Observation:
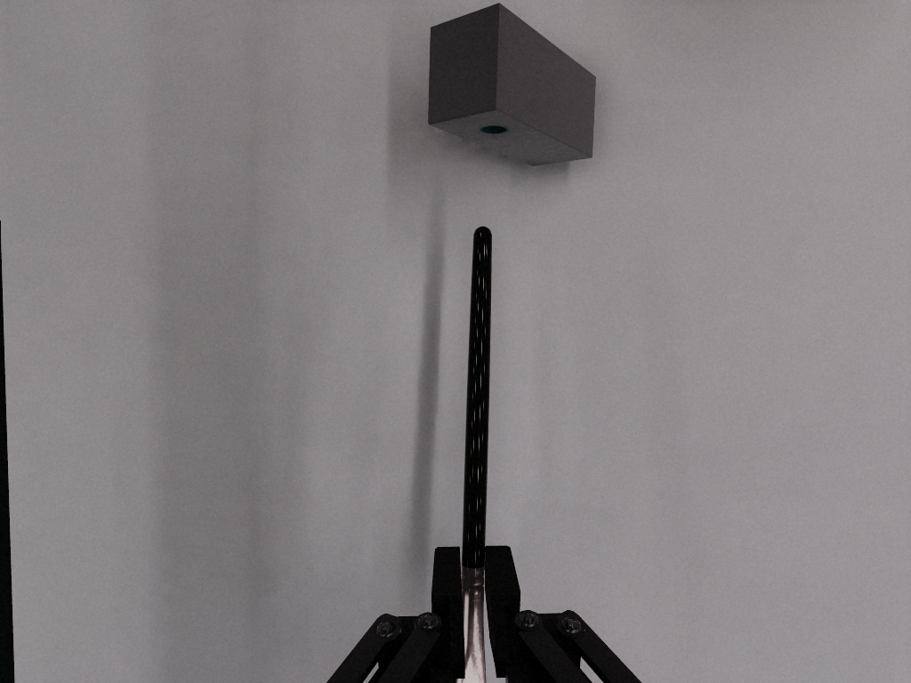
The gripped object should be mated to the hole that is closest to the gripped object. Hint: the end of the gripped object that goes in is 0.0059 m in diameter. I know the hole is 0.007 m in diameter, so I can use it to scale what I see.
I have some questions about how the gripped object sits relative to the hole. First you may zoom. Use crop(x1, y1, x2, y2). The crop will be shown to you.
crop(360, 90, 610, 340)
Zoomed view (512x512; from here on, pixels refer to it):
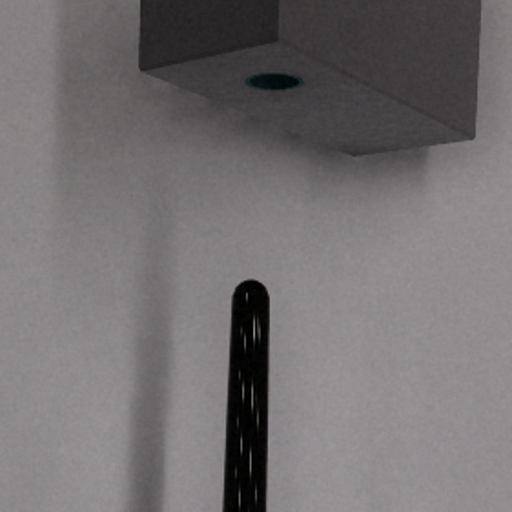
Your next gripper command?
Swing the gripped object's rear end 6.0 degrees farther from the camera, pivoting on its leading end. Shift the gripped object 2 mm right and 2 mm closer to the camera. Then slide it straight in.
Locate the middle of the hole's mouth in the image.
(274, 81)
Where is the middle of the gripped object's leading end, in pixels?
(251, 280)
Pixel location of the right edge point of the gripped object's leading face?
(267, 280)
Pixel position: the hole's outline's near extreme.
(274, 74)
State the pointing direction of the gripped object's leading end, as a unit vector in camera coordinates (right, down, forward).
[0.03, -1.00, 0.04]
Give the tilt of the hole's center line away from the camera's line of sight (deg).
73.6
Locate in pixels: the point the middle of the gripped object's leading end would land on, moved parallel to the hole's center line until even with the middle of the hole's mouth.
(257, 86)
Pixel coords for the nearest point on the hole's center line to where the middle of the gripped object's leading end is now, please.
(267, 278)
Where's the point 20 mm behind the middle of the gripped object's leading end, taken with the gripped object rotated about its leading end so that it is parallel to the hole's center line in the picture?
(246, 416)
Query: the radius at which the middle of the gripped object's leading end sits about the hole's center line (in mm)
3
